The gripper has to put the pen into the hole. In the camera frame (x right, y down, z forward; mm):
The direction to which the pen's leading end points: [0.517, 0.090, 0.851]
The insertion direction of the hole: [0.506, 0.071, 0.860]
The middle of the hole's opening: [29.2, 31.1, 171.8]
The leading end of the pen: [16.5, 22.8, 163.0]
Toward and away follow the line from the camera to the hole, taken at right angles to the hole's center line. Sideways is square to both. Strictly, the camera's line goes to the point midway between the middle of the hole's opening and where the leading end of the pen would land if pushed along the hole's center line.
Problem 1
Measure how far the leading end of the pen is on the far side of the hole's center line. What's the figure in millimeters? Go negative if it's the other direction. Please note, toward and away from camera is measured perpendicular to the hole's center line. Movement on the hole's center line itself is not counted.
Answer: 4.6
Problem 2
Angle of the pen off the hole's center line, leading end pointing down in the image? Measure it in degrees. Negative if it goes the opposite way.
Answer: 1
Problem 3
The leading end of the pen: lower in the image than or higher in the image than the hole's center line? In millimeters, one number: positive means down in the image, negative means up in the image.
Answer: -8.6
